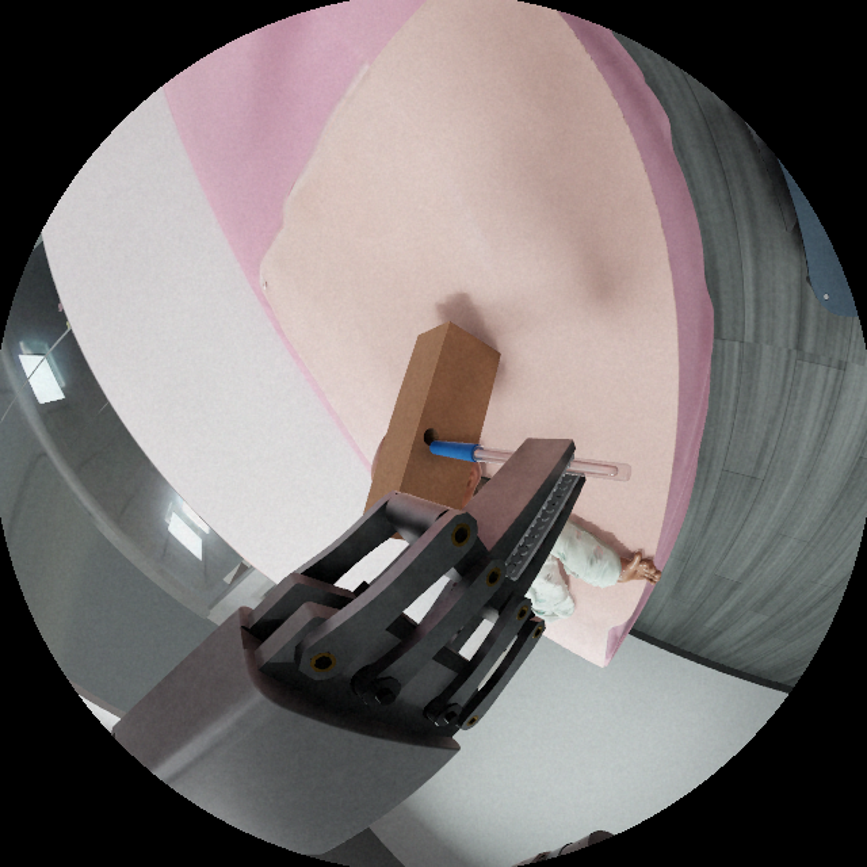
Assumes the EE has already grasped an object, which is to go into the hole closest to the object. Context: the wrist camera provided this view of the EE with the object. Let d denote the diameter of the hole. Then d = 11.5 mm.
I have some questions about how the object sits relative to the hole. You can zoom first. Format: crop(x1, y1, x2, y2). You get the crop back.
crop(360, 380, 500, 520)
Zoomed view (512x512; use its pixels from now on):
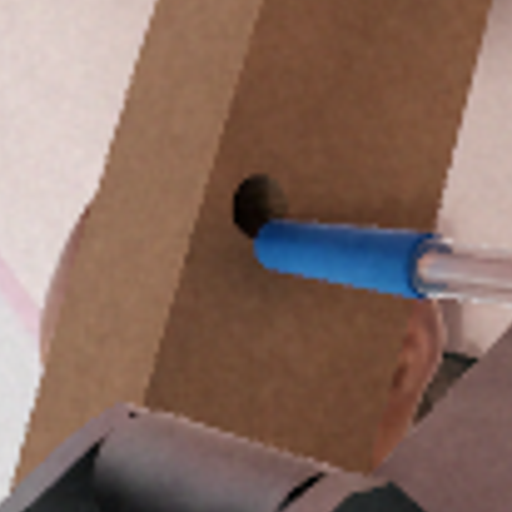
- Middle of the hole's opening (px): (259, 207)
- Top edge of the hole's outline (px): (263, 174)
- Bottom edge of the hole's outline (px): (256, 239)
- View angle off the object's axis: 35°
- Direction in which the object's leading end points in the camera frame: [-0.56, -0.04, 0.83]
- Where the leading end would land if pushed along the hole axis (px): (266, 243)
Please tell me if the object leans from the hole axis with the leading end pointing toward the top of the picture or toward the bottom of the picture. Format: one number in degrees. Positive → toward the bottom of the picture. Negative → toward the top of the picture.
0
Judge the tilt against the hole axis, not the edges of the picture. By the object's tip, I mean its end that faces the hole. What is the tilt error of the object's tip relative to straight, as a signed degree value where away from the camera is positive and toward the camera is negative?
-2°
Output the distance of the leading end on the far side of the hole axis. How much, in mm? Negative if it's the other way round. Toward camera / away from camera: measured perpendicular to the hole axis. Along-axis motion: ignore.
2.3
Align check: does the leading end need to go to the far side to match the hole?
No
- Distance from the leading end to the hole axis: 6.7 mm
